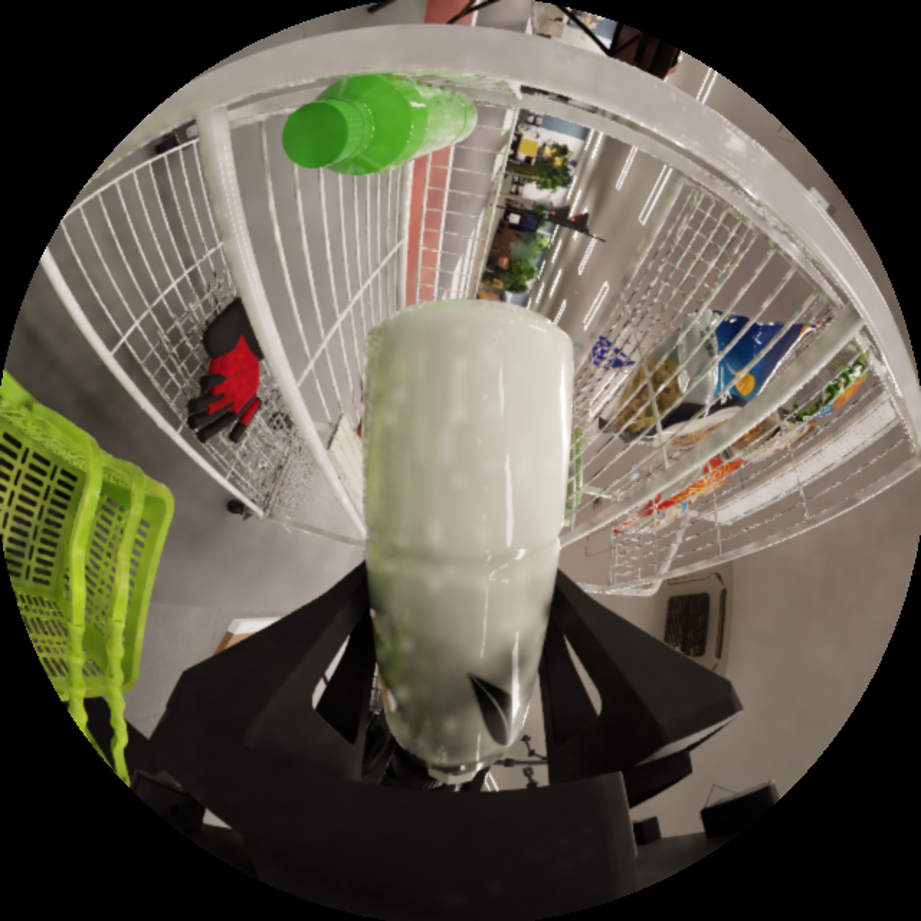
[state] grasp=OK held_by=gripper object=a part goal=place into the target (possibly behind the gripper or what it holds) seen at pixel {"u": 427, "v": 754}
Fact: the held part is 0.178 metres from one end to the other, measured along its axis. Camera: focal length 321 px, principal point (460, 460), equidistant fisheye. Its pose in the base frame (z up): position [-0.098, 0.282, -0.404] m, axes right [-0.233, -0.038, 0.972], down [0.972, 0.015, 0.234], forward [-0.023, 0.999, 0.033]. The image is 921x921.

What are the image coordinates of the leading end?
(453, 762)
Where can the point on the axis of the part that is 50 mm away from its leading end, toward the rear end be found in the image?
(455, 704)
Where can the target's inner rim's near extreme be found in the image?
(415, 774)
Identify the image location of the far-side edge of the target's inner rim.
(438, 735)
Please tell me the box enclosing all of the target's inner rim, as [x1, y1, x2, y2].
[398, 732, 455, 777]
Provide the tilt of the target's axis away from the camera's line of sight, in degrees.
30 degrees
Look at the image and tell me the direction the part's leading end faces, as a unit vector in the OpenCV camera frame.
[-0.03, 0.99, 0.13]
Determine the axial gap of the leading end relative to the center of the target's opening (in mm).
5.6 mm
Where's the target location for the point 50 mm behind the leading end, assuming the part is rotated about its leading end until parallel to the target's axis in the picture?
(485, 707)
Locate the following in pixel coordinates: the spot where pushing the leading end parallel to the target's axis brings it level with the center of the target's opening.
(450, 767)
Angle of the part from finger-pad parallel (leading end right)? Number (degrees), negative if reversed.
0
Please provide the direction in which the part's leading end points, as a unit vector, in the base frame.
[0.97, 0.15, 0.21]
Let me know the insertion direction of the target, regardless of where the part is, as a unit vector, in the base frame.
[0.99, 0.16, -0.02]
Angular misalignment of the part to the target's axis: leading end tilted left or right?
Right
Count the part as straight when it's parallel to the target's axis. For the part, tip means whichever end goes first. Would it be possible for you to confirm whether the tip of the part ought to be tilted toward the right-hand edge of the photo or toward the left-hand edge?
It ought to be tilted toward the left-hand edge.
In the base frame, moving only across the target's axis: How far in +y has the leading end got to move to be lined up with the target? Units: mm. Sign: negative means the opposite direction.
+6.0
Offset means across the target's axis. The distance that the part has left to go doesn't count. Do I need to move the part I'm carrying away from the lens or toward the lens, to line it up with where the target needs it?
I need to move it away from the lens.
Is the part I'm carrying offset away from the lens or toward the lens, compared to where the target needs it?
It's offset toward the lens.
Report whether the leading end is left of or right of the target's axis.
Right
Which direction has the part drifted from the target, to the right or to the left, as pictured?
It has drifted to the right.
